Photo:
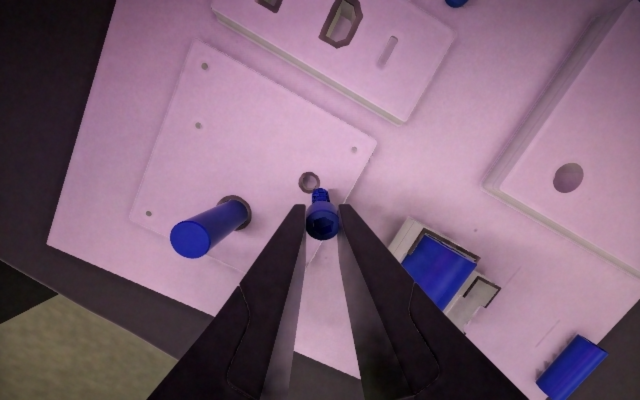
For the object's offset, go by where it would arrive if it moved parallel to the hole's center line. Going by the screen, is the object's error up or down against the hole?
The error is down on the screen.
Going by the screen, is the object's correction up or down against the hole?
The correction is up on the screen.
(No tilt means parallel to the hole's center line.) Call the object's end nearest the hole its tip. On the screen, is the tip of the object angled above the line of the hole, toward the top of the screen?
Yes
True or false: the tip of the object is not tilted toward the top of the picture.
False
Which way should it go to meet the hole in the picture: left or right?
Left
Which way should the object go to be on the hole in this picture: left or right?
left
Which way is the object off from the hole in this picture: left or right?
right
